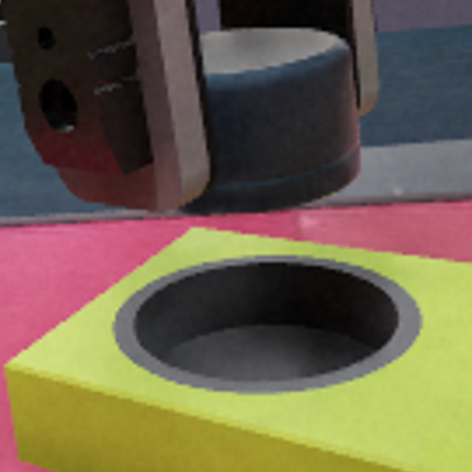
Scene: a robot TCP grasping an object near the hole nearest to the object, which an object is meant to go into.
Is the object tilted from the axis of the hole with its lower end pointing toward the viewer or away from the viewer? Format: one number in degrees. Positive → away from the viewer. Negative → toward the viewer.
0
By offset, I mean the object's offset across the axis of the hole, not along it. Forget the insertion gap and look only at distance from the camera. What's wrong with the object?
Too far from the camera.
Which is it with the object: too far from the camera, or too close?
Too far from the camera, 5.6 mm.
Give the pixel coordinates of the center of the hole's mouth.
(262, 314)
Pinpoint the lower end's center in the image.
(241, 174)
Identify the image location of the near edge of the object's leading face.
(244, 216)
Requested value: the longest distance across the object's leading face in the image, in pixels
235
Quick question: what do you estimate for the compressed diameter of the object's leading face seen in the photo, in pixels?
75
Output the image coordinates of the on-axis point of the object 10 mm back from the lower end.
(235, 104)
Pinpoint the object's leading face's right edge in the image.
(360, 165)
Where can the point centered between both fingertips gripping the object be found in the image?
(221, 106)
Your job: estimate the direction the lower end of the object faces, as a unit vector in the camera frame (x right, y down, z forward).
[0.13, 0.95, 0.27]
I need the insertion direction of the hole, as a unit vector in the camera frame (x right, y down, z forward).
[0.12, 0.96, 0.27]
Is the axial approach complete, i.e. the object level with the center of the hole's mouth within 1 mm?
No
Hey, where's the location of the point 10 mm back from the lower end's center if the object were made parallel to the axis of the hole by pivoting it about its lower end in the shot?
(236, 104)
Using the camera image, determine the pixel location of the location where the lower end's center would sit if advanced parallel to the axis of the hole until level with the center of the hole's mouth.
(251, 297)
